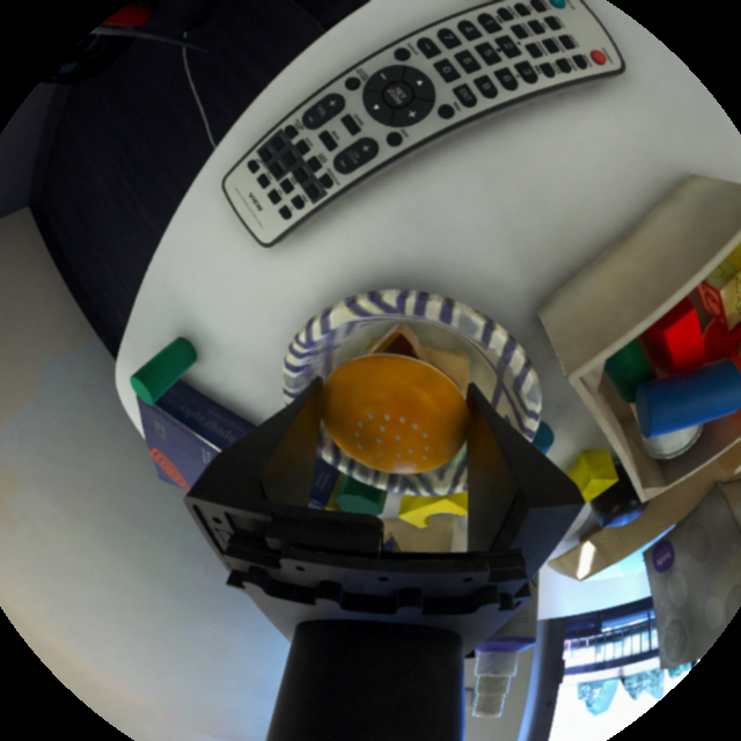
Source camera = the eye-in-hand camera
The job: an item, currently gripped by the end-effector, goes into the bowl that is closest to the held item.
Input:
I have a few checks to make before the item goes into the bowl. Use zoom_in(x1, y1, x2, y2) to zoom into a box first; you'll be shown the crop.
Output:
zoom_in(180, 70, 640, 530)
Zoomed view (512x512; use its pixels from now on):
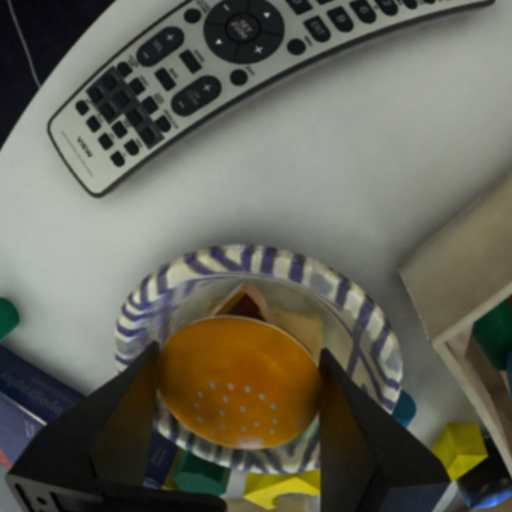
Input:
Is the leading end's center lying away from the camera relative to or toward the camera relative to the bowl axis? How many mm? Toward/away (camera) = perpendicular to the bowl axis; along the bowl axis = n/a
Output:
16.5 mm toward
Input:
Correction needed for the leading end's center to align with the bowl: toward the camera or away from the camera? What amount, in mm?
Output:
16.5 mm away
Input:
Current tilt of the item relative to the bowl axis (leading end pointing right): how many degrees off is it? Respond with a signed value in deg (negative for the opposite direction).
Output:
-1
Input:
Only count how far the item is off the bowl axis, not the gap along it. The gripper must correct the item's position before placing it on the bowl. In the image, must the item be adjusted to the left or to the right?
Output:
To the right
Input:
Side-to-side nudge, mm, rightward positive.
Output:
5.9 mm
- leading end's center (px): (238, 381)
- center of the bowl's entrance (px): (248, 394)
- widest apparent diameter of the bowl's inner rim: 262 px
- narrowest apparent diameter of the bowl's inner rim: 191 px
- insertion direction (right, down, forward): [0.26, -0.57, 0.78]
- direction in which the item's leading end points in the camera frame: [0.24, -0.59, 0.77]
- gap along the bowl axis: 9.6 mm
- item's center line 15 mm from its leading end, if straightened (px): (231, 405)
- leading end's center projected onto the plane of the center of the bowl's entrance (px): (243, 367)
